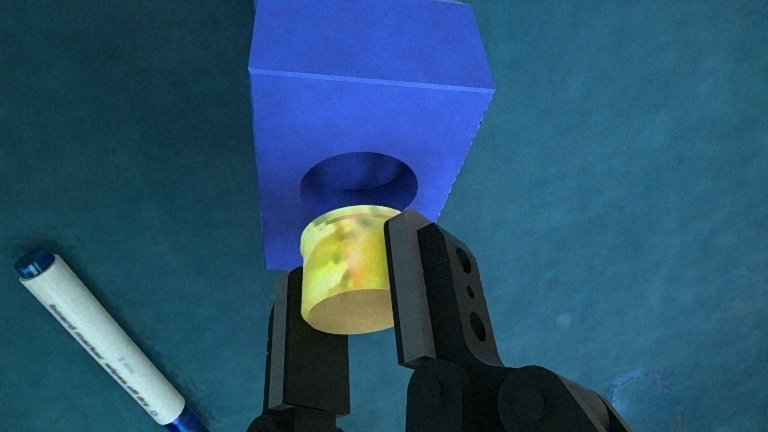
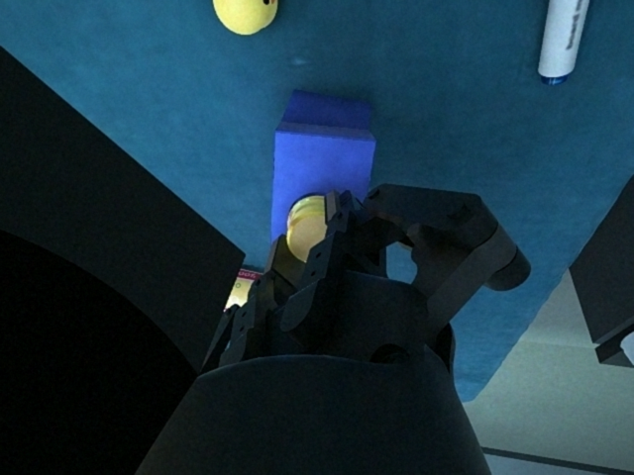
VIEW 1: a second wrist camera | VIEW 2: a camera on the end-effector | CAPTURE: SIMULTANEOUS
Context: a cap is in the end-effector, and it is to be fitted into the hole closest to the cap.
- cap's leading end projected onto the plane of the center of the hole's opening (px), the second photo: (316, 213)
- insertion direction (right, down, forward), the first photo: [-0.07, -0.82, 0.56]
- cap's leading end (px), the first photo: (359, 238)
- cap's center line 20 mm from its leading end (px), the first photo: (363, 303)
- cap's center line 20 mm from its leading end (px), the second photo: (316, 238)
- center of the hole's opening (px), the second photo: (316, 218)
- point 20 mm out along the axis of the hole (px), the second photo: (316, 233)
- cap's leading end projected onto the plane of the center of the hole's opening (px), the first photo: (358, 198)
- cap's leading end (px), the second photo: (316, 222)
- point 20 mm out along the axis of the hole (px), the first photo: (361, 250)
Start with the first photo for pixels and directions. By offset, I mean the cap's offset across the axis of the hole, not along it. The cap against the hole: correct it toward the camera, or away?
toward the camera
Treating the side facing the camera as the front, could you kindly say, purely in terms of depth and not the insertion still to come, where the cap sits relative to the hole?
Behind it
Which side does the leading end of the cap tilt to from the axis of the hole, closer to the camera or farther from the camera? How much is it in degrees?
farther, 0.2°
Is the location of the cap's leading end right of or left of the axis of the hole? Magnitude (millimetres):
left, 0.4 mm
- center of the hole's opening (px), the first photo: (359, 191)
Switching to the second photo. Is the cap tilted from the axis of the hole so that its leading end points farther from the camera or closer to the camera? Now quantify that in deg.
closer, 0.2°
